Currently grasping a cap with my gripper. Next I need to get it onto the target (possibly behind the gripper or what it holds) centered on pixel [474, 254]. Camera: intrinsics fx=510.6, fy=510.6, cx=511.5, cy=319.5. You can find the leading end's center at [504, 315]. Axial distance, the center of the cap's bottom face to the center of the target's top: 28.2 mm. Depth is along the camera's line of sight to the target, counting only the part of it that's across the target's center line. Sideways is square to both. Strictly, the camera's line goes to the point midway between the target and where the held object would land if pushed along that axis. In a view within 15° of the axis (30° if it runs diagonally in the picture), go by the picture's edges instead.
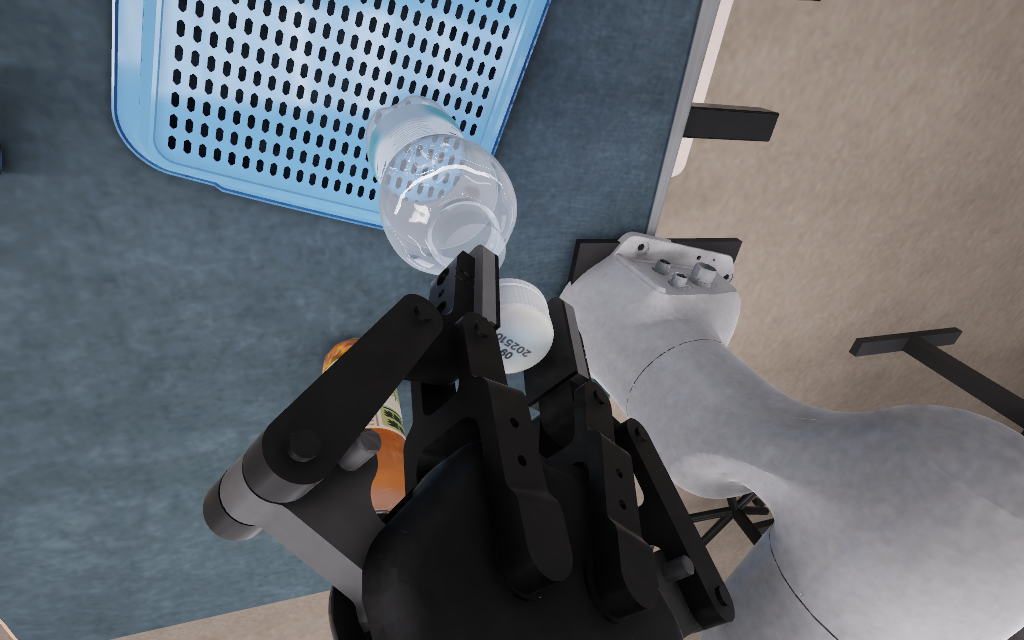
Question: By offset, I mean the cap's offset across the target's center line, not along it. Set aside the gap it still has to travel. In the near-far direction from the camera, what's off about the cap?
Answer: It's too far from the camera.
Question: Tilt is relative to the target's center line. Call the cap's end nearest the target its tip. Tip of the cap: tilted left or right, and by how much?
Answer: Right by 9°
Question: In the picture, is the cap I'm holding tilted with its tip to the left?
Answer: No
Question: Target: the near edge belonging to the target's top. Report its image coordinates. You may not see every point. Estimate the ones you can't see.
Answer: [459, 227]
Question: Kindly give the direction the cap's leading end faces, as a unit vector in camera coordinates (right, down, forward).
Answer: [-0.15, -0.58, 0.80]
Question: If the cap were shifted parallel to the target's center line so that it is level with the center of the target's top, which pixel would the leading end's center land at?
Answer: [483, 277]
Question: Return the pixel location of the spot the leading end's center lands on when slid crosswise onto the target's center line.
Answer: [494, 291]
